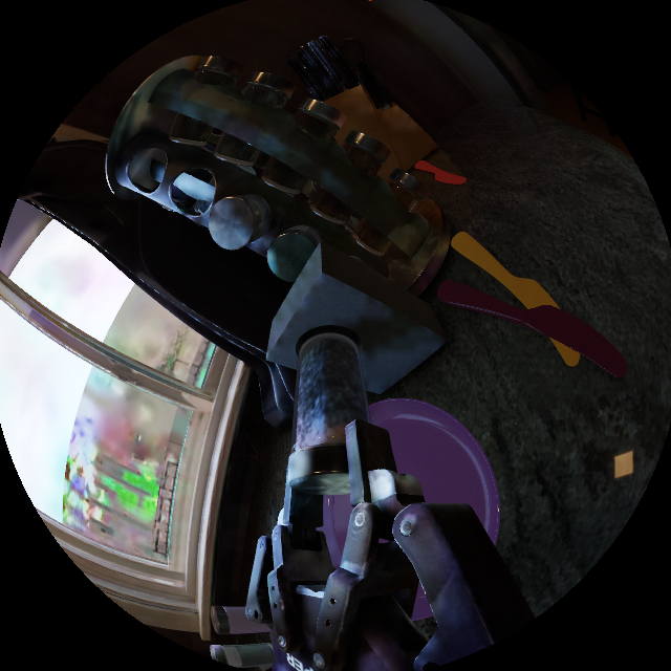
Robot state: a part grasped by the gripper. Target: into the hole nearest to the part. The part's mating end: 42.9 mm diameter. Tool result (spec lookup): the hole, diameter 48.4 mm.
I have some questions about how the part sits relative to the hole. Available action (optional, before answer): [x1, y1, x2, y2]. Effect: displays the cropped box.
[200, 270, 460, 530]
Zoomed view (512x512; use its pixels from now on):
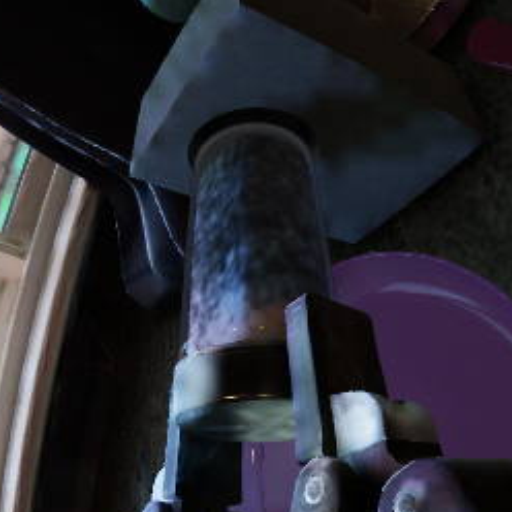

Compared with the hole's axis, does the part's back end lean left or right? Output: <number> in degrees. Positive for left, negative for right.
1
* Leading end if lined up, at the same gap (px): (254, 165)
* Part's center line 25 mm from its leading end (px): (255, 218)
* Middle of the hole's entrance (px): (253, 156)

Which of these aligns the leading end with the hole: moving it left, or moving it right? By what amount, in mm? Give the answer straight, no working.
0.3 mm right
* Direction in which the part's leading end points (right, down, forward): [-0.05, -0.63, 0.77]
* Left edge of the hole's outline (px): (188, 160)
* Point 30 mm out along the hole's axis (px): (258, 225)

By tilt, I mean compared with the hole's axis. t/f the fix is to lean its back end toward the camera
false
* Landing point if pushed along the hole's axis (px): (253, 156)
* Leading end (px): (253, 164)
